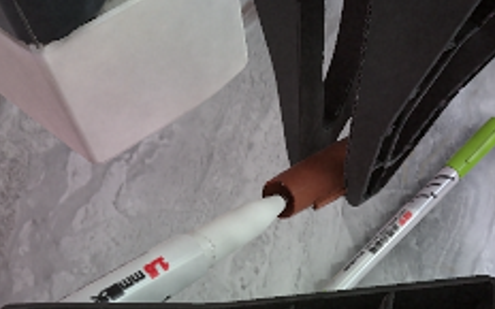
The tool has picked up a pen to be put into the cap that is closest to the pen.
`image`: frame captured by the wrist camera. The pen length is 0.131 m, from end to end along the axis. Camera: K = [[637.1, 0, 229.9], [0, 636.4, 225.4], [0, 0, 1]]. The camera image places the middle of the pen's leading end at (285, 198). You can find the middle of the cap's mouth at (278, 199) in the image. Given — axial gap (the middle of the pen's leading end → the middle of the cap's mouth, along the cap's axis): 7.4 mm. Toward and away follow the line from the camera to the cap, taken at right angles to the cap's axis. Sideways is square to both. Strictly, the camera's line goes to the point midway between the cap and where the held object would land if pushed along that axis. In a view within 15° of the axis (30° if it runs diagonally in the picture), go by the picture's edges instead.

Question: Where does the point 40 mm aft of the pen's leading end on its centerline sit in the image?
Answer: (159, 274)

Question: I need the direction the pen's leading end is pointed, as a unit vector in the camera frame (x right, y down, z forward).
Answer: [0.66, -0.39, 0.64]

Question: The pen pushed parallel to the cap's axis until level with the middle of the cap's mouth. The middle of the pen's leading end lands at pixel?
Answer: (304, 187)

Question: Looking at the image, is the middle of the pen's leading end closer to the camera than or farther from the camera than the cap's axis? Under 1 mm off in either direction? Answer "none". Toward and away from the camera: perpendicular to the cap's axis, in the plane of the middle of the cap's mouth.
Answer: closer

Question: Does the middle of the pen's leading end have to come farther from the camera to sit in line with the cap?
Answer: yes
